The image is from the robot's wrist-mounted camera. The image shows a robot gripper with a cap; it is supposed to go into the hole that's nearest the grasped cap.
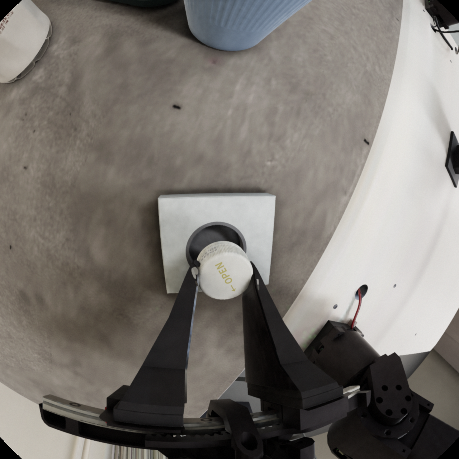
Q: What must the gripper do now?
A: Swing the cap's rear end 2.2° toward the viewer, pivoting on its leading end. Move the cap 3.6 mm toward the viewer. Then push it straight in.
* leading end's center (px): (221, 264)
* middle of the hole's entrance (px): (216, 251)
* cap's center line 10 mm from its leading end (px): (224, 273)
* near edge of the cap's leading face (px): (213, 242)
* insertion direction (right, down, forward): [-0.20, -0.28, 0.94]
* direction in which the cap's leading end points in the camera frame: [-0.19, -0.33, 0.93]
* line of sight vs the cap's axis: 30.0°
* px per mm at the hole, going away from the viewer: 1.5
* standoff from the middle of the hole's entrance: 11.6 mm
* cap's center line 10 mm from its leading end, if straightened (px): (224, 272)
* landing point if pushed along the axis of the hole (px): (218, 256)
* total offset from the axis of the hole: 3.6 mm
